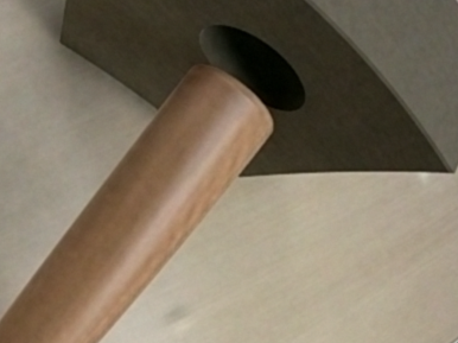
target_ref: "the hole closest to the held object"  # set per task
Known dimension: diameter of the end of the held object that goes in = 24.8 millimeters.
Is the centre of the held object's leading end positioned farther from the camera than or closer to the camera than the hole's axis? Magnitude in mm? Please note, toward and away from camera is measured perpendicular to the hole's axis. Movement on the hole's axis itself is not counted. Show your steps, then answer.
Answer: Leading end at (236, 94), hole at (251, 69)
Gap along the axis ≈ 8.0 mm
Pushed straight in, it lands at (251, 72)
Its miss has a component of 3.1 px farther from the camera
Scale that way ≈ 1.75 px/mm
Offset = 3.1 / 1.75 = 1.8 mm
Answer: 1.8 mm farther

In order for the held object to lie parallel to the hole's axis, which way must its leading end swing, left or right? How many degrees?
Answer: 3° left

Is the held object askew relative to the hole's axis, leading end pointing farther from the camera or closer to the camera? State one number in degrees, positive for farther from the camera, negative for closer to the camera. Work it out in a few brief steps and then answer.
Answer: If it were straight, the held object would be seen about 65° from end-on
It's seen about 73° from end-on
Its tail end leans 73 - 65 = 8° farther from the camera, so its leading end points closer to the camera
Answer: -8
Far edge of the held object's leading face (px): (229, 104)
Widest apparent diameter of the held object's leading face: 101 px
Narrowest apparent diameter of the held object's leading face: 26 px
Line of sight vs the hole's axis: 61°
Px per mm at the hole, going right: 4.2
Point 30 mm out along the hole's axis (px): (190, 157)
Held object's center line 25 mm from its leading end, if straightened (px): (183, 168)
